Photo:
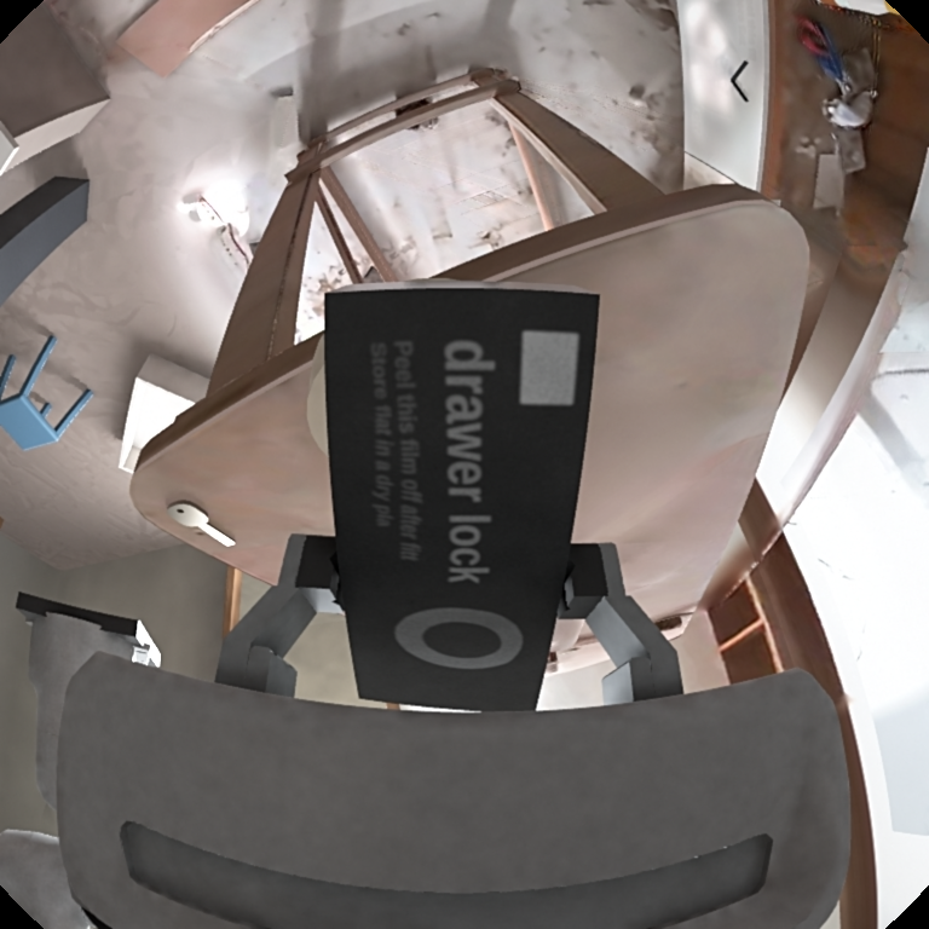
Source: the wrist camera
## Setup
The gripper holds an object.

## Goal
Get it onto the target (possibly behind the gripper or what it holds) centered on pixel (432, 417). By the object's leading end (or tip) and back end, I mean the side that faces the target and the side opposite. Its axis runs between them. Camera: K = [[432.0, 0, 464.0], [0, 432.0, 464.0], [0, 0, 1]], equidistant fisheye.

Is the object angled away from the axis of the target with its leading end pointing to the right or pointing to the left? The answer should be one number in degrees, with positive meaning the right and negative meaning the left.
6
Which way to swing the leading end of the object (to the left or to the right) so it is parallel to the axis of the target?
left
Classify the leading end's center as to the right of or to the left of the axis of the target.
left
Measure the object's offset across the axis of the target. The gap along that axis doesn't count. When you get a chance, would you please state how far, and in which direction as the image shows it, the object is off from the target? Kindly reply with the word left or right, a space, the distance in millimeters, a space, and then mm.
left 1.4 mm
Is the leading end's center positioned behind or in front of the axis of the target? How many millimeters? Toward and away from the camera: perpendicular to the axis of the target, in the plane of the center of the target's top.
0.9 mm in front
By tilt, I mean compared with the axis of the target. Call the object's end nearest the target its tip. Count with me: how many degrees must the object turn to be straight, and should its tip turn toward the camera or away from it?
26 degrees, toward the camera.
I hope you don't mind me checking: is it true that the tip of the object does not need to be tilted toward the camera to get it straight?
No
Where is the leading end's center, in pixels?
[445, 538]
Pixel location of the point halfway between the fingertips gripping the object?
[452, 547]
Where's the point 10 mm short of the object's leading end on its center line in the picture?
[445, 560]
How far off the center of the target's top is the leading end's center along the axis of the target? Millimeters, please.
49.8 mm
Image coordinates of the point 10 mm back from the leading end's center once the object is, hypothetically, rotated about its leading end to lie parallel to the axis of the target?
[450, 568]
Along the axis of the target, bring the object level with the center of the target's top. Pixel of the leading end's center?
[428, 416]
